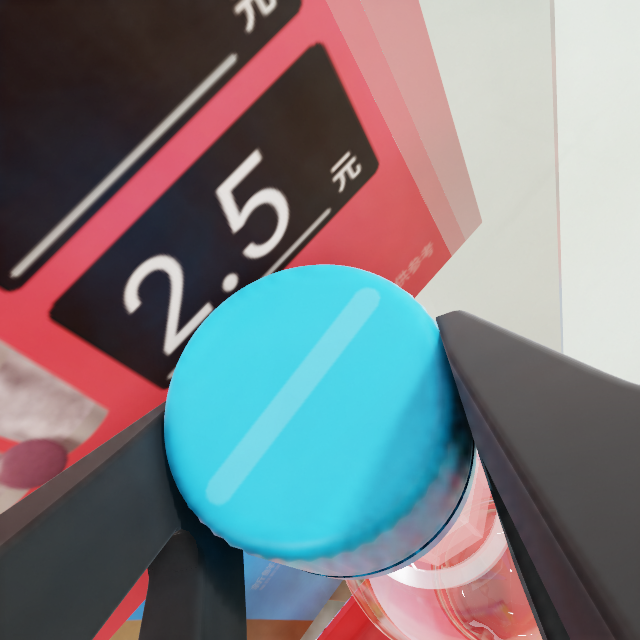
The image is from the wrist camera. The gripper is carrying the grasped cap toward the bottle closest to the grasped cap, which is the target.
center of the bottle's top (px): [404, 475]
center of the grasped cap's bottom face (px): [350, 447]
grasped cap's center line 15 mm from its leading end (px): [313, 409]
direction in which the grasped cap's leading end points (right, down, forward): [0.29, 0.43, 0.85]
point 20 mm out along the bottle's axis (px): [369, 442]
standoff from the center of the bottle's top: 0.0291 m
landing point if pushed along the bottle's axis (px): [406, 494]
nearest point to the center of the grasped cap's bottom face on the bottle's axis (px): [349, 423]

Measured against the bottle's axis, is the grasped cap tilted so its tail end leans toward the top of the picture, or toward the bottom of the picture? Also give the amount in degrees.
1° down

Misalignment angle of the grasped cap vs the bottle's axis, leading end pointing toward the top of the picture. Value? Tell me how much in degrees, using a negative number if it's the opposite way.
1

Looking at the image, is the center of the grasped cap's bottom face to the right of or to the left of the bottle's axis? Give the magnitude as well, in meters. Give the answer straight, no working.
0.0001 m right

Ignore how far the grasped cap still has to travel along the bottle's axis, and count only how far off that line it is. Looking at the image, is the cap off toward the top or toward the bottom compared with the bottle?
It's off toward the bottom of the image.

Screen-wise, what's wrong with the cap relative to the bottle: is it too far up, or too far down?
It's too far down on the screen.
